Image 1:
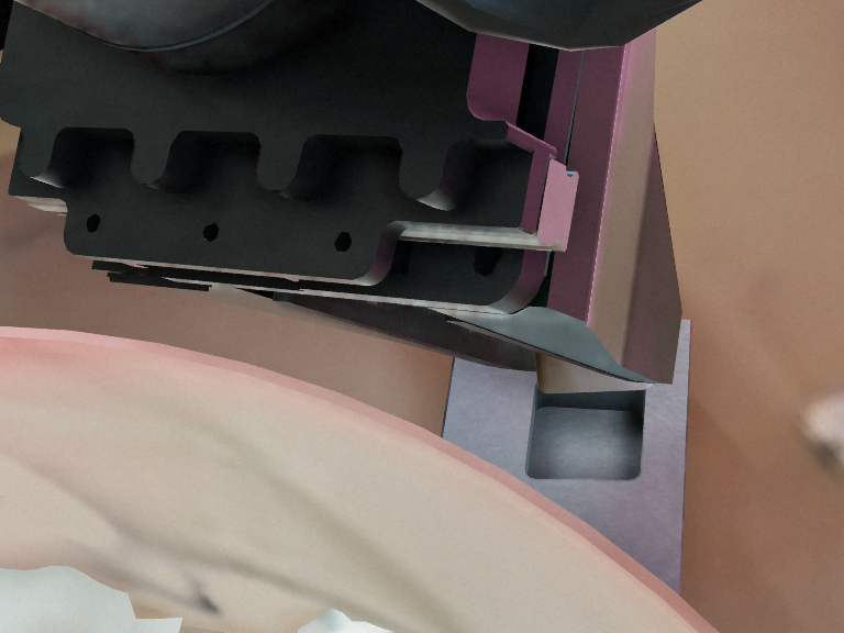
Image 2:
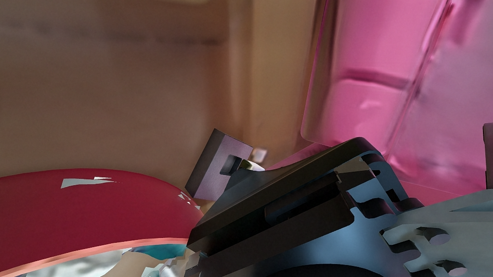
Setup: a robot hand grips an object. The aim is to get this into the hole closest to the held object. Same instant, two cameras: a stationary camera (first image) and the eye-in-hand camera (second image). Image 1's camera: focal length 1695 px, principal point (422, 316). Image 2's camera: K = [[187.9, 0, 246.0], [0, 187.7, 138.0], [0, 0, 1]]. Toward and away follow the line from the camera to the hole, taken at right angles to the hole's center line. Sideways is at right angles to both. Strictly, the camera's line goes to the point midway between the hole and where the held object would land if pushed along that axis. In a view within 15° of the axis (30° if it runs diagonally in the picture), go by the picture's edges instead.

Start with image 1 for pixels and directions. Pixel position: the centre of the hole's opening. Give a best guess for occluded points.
(586, 429)

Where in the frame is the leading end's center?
(598, 343)

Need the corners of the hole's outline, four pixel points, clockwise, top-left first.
(535, 374), (646, 382), (640, 486), (523, 477)

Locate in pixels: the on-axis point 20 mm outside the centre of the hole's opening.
(589, 358)

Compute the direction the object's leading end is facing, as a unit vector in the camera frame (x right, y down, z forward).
[0.12, 0.66, 0.74]

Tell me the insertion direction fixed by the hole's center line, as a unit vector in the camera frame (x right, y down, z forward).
[0.05, 0.65, 0.76]

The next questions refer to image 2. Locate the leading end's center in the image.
(244, 171)

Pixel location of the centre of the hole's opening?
(231, 166)

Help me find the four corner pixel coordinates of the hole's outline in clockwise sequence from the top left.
(229, 153), (242, 158), (232, 177), (219, 173)

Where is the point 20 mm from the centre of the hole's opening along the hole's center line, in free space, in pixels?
(242, 174)

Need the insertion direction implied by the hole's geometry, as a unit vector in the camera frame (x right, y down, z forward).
[-0.61, -0.31, 0.73]

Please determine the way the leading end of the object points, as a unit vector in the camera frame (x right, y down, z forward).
[-0.57, -0.27, 0.78]

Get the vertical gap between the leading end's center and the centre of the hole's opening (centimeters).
1.96 cm

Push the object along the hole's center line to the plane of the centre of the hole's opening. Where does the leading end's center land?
(233, 163)

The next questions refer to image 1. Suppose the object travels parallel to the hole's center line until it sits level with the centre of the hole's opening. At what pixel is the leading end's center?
(595, 413)

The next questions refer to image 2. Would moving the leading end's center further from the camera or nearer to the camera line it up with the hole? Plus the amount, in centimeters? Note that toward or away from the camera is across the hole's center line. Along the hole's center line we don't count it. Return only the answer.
nearer, 0.05 cm

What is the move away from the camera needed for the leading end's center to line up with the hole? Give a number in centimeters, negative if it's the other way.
-0.05

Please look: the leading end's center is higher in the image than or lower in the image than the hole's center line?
higher

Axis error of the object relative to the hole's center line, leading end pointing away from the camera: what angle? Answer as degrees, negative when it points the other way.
4.1

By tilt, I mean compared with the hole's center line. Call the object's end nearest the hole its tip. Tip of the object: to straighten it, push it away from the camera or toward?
Toward

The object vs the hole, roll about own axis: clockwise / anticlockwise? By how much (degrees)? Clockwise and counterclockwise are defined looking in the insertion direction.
anticlockwise, 0.2 deg

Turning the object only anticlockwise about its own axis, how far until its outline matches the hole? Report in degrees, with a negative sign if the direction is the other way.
-0.2

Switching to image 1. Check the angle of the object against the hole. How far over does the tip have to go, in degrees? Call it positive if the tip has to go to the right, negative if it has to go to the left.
-4.1°

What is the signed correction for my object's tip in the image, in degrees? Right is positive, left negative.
-4.1°
